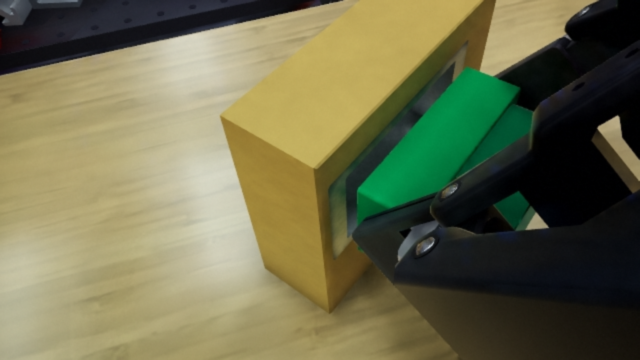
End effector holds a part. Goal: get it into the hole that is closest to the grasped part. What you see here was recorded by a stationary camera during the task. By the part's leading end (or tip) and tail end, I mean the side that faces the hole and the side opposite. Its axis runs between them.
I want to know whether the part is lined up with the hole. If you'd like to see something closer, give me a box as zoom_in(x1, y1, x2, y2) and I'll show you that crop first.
zoom_in(240, 10, 580, 350)
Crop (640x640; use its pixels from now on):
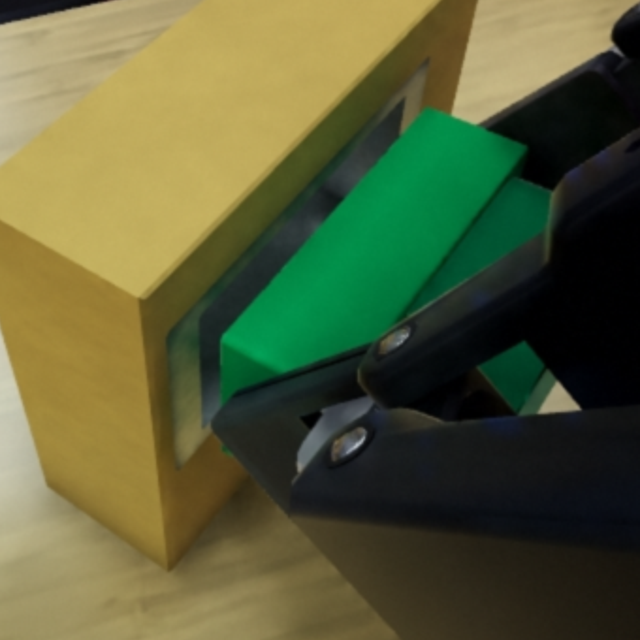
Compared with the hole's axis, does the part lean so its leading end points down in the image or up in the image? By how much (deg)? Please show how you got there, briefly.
Leading end at x=326, y=275
30 mm back along its center line: x=490, y=355
If it were straight, that would be at x=489, y=357
The difference has a component of 1.9 px up in the image
At about 6.37 px/mm, that's 1.9 / 6.37 = 0.3 mm
Its tail end leans asin(0.3 / 30) = 1° that way, so its leading end points down in the image
=> down, 1°
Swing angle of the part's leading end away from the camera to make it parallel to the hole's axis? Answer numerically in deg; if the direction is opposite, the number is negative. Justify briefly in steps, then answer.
If it were straight, the part would be seen about 73° from end-on
It's seen about 73° from end-on
Its tail end leans 73 - 73 = 0°
=> 0
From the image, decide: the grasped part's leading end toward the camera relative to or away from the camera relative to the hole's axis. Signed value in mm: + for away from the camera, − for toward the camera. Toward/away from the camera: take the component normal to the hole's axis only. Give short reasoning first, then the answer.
Leading end at x=326, y=275, hole at x=305, y=260
Gap along the axis ≈ 6.5 mm
Pushed straight in, it lands at x=293, y=259
Its miss has a component of 11.1 px toward the camera
Scale that way ≈ 1.84 px/mm
Offset = 11.1 / 1.84 = 6.0 mm
=> -6.0
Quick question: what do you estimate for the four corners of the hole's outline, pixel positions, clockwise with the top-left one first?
x=406, y=94, x=383, y=218, x=202, y=430, x=198, y=317
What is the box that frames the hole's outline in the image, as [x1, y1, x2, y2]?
[198, 94, 406, 430]
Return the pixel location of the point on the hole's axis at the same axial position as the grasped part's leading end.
x=337, y=275
